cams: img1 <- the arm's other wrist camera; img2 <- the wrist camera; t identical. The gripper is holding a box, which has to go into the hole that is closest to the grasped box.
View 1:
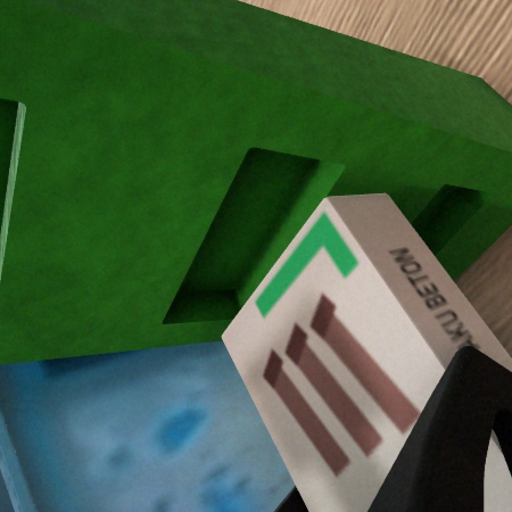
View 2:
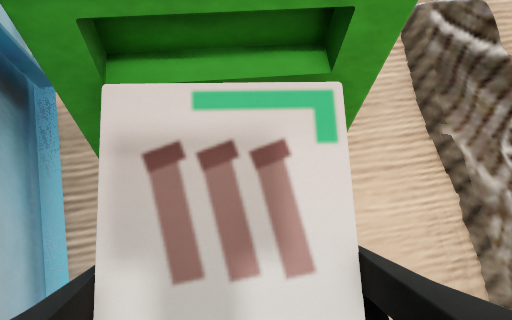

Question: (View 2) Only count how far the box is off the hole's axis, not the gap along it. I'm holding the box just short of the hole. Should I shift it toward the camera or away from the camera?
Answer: I should shift it toward the camera.
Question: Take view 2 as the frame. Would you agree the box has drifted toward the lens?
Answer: No
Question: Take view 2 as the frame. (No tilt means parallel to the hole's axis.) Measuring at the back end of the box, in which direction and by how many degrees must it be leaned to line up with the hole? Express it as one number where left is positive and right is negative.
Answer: -4°
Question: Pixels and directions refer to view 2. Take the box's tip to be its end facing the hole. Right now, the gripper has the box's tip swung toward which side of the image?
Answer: Right
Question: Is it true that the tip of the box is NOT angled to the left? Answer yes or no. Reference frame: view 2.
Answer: yes
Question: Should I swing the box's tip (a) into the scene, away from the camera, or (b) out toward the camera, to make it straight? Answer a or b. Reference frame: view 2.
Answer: a
